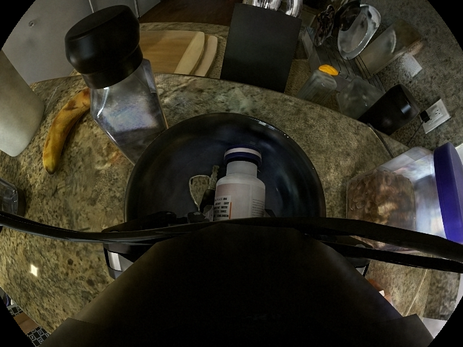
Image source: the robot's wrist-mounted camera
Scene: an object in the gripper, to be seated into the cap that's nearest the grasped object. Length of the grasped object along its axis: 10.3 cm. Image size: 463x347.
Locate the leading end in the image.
[242, 166]

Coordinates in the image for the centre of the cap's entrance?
[242, 163]

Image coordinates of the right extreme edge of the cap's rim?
[259, 164]

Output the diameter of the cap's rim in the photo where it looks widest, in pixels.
33

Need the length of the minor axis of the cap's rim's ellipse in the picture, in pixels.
13

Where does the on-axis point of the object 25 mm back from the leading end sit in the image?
[240, 189]

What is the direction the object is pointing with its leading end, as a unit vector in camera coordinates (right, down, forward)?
[0.08, -0.94, 0.32]

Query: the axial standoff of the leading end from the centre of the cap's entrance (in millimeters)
2.6

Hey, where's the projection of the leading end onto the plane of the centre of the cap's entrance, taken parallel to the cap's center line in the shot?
[242, 164]

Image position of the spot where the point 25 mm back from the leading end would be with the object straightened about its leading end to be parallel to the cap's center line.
[240, 189]

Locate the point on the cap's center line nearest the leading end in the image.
[242, 166]

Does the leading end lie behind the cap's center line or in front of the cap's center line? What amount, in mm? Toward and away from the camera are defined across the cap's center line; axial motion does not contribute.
Hard to tell from this view: probably between 5.0 mm in front and 7.0 mm behind. A closer look or another angle would help.

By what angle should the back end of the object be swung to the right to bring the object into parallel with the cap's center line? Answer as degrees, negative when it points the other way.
0

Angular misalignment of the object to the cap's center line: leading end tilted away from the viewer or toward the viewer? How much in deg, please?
0 deg
